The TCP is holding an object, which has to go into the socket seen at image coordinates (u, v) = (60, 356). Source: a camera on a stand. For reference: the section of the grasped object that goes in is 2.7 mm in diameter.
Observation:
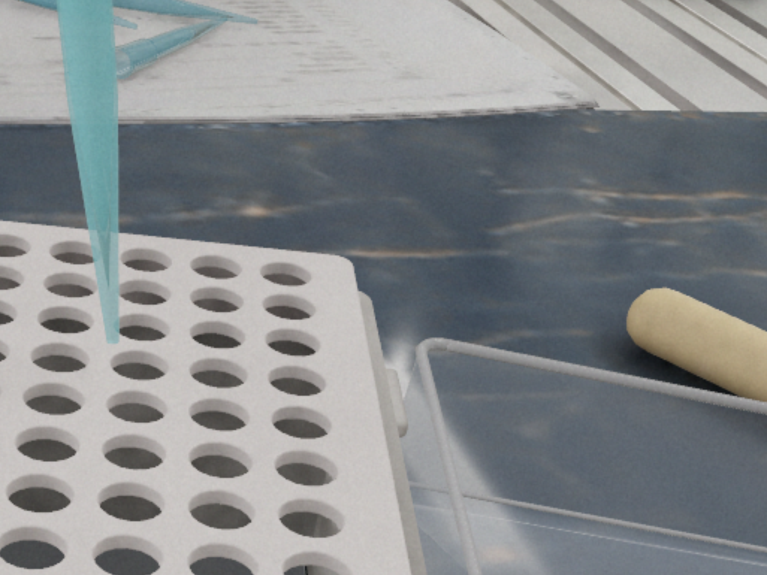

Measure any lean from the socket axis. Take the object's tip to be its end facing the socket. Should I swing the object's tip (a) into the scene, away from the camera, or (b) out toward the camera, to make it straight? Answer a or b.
a

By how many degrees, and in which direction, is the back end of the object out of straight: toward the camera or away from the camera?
9°, away from the camera

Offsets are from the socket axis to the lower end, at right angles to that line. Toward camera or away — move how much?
2.2 mm away from the camera.

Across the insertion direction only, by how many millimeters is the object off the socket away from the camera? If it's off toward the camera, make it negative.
-2.2 mm

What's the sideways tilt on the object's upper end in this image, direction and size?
Left, 9°

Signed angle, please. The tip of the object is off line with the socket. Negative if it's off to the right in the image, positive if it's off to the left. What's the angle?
-9°

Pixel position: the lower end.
(113, 342)

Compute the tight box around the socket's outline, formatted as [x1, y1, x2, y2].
[30, 342, 89, 371]

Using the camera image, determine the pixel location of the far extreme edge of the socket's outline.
(61, 342)

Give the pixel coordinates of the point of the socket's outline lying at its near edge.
(58, 371)

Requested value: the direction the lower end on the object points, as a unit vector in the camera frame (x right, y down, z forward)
[0.05, 0.88, 0.46]

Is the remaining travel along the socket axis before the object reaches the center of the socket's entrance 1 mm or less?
no

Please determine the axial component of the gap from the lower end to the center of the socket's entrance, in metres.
0.0041 m

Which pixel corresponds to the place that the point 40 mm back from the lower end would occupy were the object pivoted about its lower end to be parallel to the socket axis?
(140, 35)

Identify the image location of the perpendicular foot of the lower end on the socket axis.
(61, 329)
